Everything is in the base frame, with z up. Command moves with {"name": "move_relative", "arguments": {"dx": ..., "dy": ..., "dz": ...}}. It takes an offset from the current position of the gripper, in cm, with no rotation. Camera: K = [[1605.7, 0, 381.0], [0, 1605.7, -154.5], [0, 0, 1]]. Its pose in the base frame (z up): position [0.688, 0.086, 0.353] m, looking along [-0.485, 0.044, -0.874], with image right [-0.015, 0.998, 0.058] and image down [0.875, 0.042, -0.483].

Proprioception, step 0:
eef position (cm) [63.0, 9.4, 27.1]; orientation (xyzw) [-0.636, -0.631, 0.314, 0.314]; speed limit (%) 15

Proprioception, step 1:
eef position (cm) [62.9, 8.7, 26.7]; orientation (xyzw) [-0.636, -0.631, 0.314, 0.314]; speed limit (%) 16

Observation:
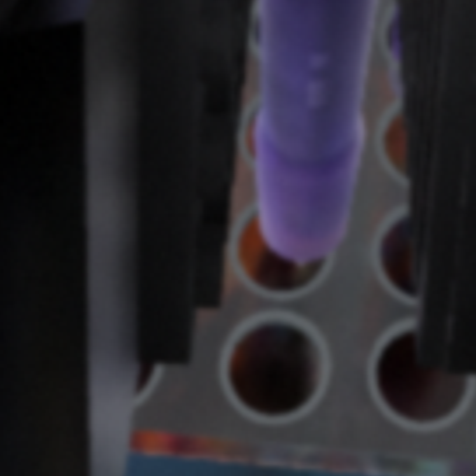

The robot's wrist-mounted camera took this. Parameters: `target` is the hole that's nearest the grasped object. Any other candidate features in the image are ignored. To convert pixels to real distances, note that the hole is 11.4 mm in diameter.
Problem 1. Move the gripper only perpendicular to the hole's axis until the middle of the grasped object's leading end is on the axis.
{"name": "move_relative", "arguments": {"dx": -0.2, "dy": -0.2, "dz": 0.0}}

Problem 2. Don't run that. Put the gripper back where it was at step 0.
{"name": "move_relative", "arguments": {"dx": 0.1, "dy": 0.7, "dz": 0.4}}
